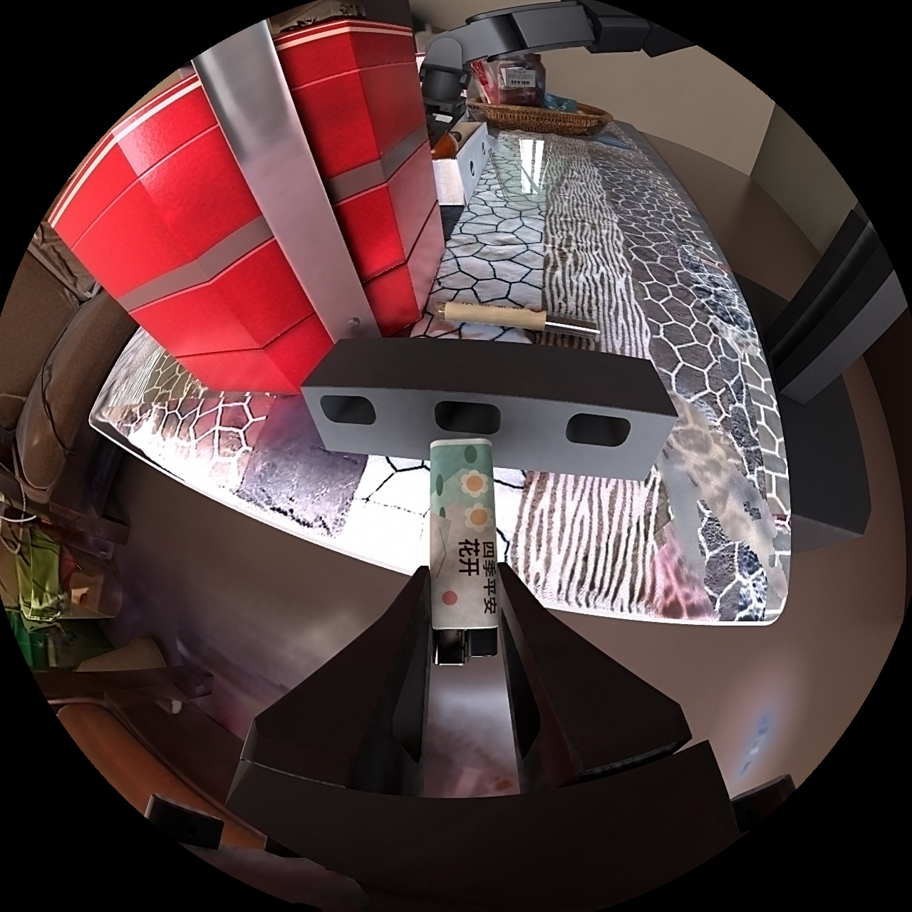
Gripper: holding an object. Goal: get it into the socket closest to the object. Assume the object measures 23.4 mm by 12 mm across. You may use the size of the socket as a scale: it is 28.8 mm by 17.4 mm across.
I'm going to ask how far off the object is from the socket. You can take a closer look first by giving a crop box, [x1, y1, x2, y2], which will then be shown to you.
[260, 370, 640, 750]
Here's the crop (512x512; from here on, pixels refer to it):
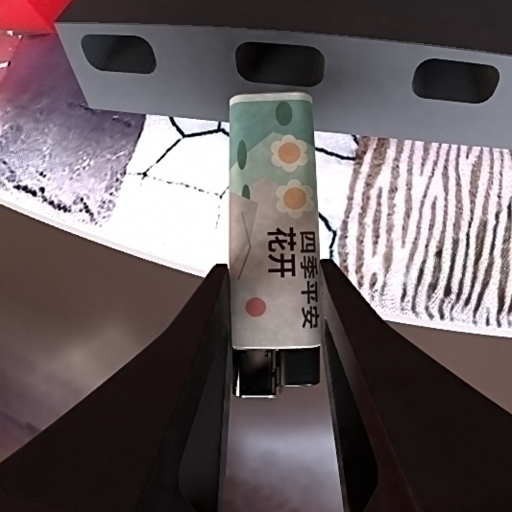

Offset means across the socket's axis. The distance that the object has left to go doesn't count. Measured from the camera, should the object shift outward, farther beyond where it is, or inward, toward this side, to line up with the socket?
Outward

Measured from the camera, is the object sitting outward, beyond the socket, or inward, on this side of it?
Inward

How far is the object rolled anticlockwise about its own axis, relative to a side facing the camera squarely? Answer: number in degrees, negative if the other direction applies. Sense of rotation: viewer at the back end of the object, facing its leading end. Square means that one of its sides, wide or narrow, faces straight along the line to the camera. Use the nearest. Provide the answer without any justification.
2
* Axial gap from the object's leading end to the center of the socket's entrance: 18.4 mm

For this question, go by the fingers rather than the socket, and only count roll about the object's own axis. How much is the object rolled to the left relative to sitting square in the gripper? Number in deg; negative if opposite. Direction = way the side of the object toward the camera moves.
1

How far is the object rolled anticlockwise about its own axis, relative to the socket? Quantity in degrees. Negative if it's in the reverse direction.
-1
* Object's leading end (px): (270, 100)
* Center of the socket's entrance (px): (279, 65)

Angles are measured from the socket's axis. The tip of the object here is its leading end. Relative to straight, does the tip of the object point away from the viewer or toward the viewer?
toward

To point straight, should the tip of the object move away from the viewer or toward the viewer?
away
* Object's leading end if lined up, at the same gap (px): (270, 106)
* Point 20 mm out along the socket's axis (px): (269, 110)
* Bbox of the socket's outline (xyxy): [235, 41, 325, 86]
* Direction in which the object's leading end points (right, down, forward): [-0.02, -0.93, 0.36]
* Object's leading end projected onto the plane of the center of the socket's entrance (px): (280, 58)
